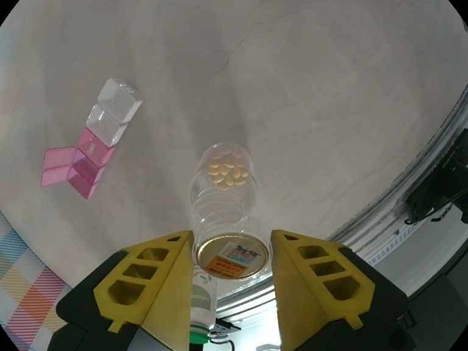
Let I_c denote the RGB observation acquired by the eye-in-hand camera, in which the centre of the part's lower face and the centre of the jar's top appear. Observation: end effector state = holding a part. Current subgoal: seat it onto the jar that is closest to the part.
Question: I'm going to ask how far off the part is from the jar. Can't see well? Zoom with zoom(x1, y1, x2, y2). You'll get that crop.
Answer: zoom(150, 150, 290, 290)
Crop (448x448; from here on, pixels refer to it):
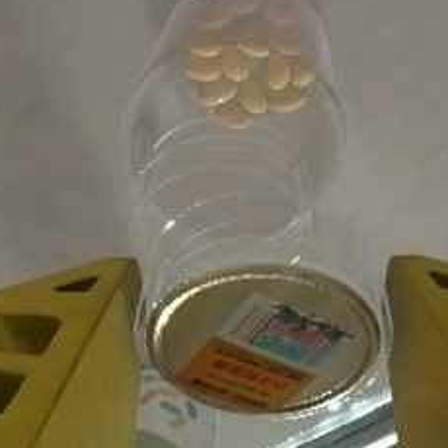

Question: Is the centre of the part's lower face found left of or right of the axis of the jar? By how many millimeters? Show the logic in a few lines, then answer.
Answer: Leading end at (264, 284), jar at (221, 240)
Gap along the axis ≈ 8.4 mm
Pushed straight on, it lands at (264, 252)
Its miss has a component of 43.8 px right
Scale that way ≈ 5.69 px/mm
Offset = 43.8 / 5.69 = 7.7 mm
So: 7.7 mm right

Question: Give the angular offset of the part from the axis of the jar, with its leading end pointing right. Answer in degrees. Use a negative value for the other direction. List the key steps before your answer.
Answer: Leading end at (264, 284)
10 mm back along its center line: (263, 328)
If it were straight, that would be at (263, 327)
The difference has a component of 0.2 px right
At about 6.53 px/mm, that's 0.2 / 6.53 = 0.0 mm
Its back end leans asin(0.0 / 10) = 0° that way
So: 0

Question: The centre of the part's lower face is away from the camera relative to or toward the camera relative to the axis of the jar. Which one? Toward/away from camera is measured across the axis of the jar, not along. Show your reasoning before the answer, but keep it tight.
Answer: Leading end at (264, 284), jar at (221, 240)
Gap along the axis ≈ 8.4 mm
Pushed straight on, it lands at (264, 252)
Its miss has a component of 8.2 px away from the camera
Scale that way ≈ 4.32 px/mm
Offset = 8.2 / 4.32 = 1.9 mm
So: away

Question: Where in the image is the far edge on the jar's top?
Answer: (219, 307)

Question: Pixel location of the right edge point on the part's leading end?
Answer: (378, 288)

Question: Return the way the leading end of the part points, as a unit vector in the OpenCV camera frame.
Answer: [0.01, -0.41, 0.91]
